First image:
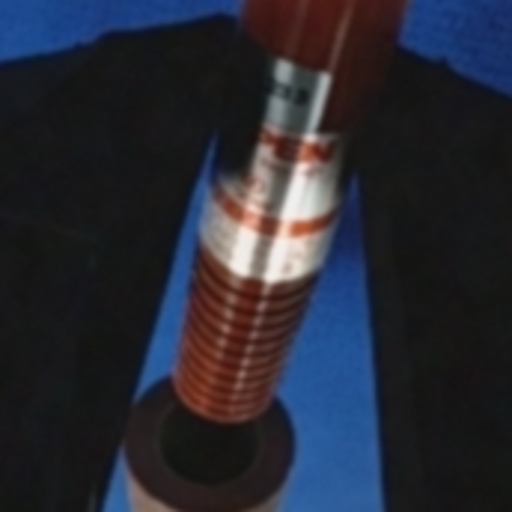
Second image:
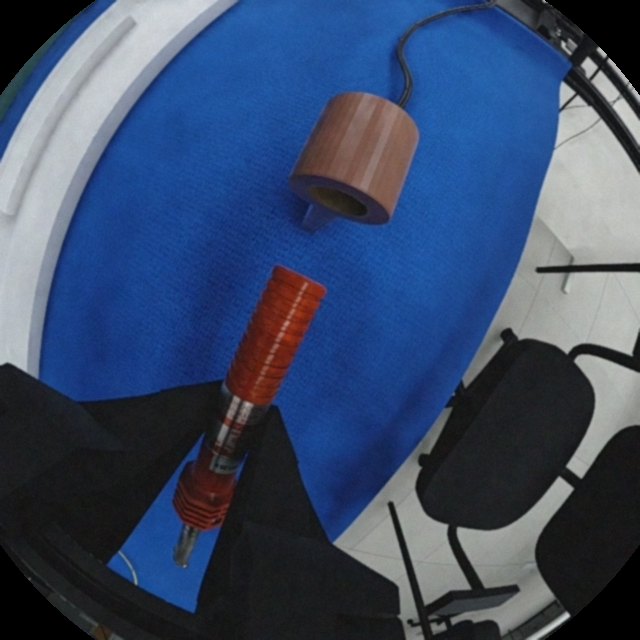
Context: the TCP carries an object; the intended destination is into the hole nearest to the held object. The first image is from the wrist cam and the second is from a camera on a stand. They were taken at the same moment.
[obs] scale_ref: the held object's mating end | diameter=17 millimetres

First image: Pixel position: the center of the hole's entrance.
[209, 438]

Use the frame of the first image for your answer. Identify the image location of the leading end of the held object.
[224, 379]

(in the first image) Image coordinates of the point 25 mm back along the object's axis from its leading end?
[249, 291]

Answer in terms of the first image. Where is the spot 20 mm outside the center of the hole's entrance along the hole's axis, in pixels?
[212, 389]

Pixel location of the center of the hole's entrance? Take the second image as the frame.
[338, 202]

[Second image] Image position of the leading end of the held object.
[301, 275]

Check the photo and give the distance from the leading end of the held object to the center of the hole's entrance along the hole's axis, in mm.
24

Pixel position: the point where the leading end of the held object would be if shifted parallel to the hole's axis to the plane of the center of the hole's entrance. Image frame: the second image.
[332, 199]

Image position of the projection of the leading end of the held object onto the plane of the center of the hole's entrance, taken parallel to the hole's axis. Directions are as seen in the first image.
[219, 440]

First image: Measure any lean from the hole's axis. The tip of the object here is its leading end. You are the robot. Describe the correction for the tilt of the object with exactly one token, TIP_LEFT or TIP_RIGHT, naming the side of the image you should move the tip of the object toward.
TIP_RIGHT

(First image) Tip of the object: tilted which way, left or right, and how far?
5° to the left

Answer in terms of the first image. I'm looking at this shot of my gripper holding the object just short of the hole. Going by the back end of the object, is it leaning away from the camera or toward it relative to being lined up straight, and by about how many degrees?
Away from the camera, 2°

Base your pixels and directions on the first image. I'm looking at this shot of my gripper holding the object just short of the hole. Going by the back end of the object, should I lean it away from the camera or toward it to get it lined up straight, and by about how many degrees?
Toward the camera, 2°

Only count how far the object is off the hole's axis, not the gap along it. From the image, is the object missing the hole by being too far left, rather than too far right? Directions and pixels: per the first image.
No

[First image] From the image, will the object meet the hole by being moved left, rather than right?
Yes
